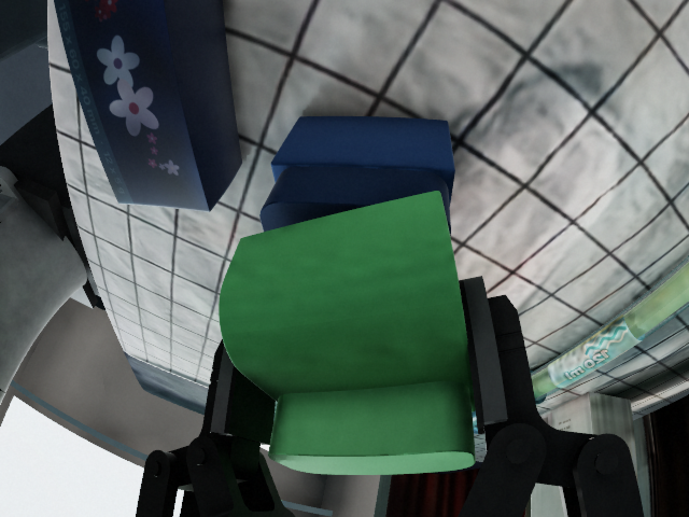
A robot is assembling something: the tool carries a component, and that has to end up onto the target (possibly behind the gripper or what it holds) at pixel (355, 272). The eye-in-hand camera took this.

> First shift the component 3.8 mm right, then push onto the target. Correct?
No. That move goes the wrong way. Swing the component's tail end 5° left and 3° farther from the camera, pivoting on its leading end. Roll it 17° clockwise, as seen from its tail end. Move the component 3.8 mm left. Then push it straight on.
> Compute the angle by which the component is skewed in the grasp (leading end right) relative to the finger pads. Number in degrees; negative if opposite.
0
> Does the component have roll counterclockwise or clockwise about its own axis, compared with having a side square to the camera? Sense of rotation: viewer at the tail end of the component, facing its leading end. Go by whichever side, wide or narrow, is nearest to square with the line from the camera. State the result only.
counterclockwise
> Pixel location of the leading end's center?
(364, 284)
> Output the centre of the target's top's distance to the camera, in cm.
12.2 cm
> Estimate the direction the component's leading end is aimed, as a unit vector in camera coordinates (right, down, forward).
[0.08, -0.71, 0.70]
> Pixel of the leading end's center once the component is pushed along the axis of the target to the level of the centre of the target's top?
(366, 275)
